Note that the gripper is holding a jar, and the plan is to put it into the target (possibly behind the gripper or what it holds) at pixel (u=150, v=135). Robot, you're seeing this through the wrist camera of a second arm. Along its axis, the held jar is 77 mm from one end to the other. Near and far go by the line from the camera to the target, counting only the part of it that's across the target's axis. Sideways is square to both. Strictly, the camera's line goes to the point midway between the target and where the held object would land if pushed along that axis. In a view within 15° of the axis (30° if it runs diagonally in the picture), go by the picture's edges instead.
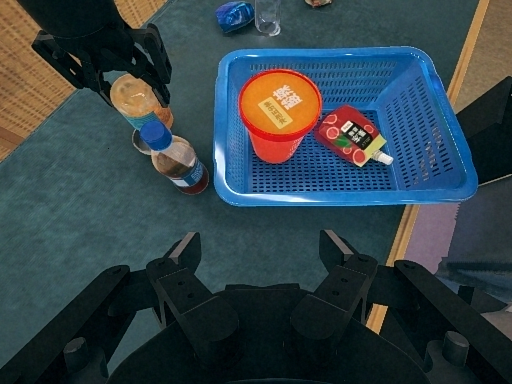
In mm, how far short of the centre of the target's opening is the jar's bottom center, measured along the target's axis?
24.4 mm
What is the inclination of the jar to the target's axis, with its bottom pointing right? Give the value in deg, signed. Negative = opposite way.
0
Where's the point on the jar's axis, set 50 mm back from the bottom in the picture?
(139, 100)
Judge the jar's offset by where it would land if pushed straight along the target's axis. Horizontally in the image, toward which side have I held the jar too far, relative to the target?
The right.
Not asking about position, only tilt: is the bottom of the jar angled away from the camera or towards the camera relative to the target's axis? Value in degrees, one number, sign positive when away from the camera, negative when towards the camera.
-1
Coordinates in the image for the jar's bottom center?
(155, 121)
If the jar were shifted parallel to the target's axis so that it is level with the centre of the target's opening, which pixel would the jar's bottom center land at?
(161, 129)
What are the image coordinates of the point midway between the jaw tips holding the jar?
(143, 104)
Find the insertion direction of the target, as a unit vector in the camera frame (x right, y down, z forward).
[0.02, 0.31, 0.95]
